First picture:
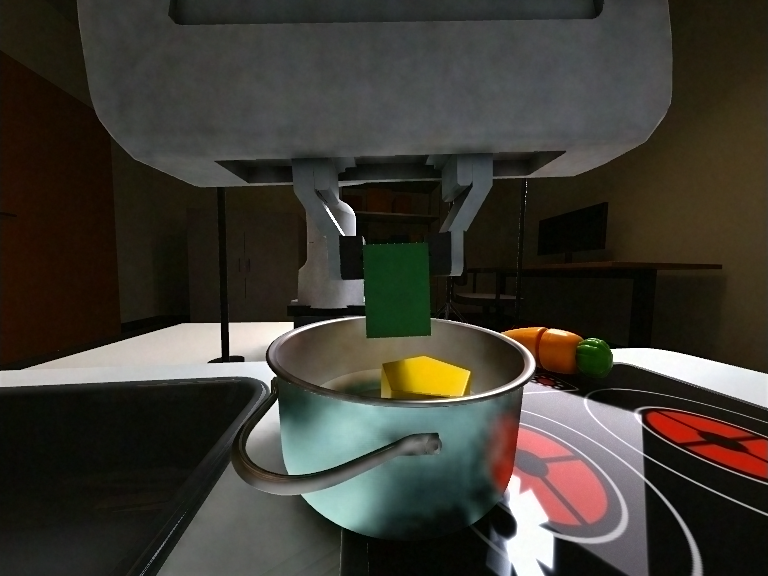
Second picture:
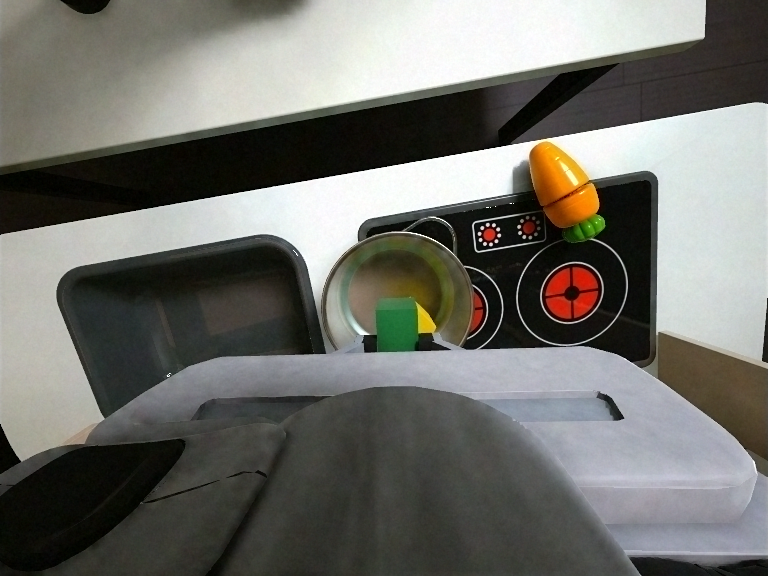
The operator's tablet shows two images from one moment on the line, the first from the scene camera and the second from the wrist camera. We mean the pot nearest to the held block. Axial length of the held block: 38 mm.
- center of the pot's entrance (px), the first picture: (396, 336)
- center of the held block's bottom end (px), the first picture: (395, 327)
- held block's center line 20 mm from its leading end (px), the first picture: (394, 286)
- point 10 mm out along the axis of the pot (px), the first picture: (397, 317)
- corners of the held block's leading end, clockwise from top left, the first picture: (370, 321), (416, 319), (431, 335), (366, 338)
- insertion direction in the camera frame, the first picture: [-0.02, 1.00, 0.06]
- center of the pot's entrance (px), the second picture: (398, 310)
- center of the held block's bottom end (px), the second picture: (397, 321)
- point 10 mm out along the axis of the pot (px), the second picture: (399, 313)
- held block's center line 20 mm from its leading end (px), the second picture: (397, 329)
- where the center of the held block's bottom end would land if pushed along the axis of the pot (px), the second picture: (397, 319)
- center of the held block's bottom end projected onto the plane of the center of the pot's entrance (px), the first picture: (395, 340)
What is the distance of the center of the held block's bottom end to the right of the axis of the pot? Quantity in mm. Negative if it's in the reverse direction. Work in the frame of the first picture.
-0.7
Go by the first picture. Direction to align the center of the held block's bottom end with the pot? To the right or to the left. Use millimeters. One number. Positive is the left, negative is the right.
-0.7
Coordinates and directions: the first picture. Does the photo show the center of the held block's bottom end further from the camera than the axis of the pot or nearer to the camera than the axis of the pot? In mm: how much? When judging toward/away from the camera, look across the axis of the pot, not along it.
7.4 mm nearer
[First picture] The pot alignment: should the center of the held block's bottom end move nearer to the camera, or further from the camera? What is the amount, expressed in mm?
7.4 mm further
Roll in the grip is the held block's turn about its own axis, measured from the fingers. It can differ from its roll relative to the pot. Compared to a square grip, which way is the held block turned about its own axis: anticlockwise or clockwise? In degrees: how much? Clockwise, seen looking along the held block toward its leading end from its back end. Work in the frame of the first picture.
0°
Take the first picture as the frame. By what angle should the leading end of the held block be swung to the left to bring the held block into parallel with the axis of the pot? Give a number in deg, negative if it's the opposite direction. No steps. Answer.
3
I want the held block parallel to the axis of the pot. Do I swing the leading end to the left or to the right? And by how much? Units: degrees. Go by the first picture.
3° left
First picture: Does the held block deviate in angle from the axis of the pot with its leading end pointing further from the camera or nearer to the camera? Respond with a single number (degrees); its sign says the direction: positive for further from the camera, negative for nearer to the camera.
-1
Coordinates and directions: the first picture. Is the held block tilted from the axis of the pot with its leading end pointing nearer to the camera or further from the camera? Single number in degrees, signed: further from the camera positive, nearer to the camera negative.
-1
